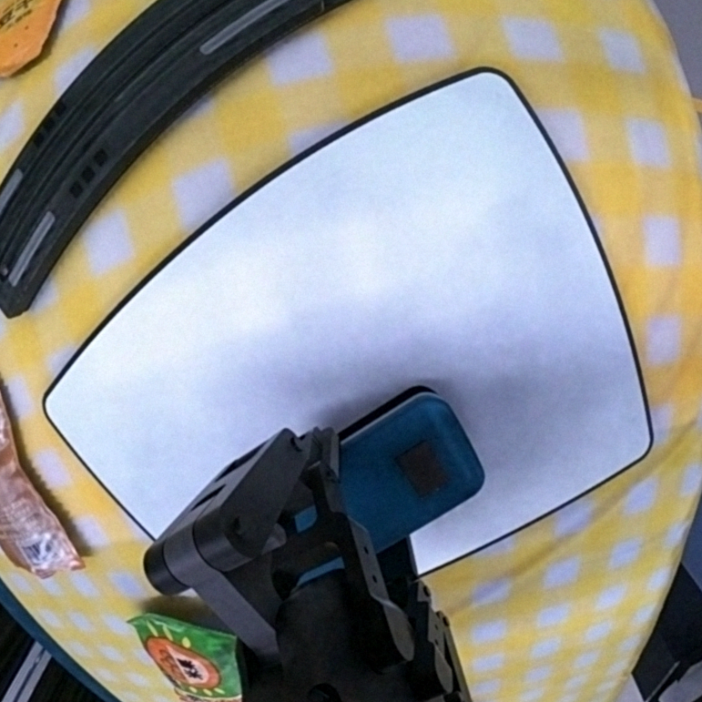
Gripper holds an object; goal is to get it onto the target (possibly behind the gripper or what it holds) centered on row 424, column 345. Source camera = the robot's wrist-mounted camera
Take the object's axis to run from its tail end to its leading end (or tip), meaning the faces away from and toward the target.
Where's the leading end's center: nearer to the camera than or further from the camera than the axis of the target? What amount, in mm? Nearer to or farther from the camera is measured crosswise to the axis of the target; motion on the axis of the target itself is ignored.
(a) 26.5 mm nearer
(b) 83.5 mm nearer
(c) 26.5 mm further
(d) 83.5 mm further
c

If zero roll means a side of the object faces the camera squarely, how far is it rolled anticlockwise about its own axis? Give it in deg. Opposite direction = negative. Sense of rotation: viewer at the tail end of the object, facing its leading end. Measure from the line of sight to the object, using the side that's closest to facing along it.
22

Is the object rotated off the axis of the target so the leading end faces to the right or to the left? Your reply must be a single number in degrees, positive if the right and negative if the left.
-7

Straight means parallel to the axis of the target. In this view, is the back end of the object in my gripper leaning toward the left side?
No

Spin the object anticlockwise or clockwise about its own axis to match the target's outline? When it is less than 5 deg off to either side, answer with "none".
none

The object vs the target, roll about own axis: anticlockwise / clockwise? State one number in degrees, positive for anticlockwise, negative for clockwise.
0

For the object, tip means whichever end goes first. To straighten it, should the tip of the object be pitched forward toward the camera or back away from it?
The tip should be pitched forward toward the camera.

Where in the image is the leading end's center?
(352, 484)

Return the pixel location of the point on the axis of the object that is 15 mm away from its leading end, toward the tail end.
(356, 501)

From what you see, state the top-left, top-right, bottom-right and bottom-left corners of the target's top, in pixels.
(34, 404), (499, 58), (656, 451), (262, 636)

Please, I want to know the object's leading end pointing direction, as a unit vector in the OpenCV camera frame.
[-0.11, -0.41, 0.91]

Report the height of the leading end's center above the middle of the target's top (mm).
11.1 mm

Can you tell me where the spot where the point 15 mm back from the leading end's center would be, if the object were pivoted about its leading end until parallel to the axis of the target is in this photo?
(352, 502)

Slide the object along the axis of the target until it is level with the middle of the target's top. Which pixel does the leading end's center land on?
(353, 472)
